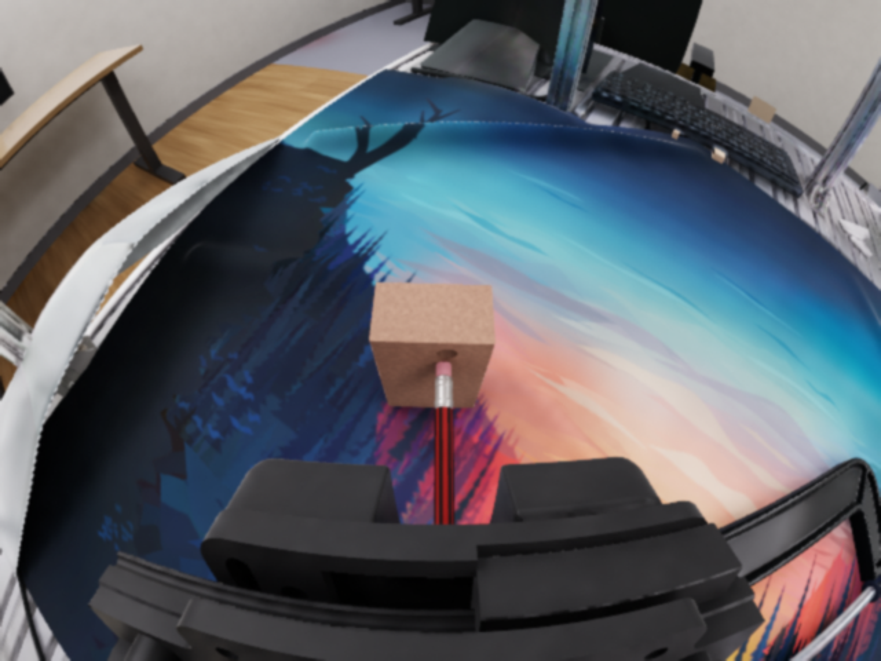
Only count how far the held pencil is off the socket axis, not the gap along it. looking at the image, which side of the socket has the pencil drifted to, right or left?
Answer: left
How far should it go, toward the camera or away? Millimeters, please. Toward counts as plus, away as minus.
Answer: +8.7 mm
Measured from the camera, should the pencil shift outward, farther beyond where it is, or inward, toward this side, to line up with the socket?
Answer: Inward
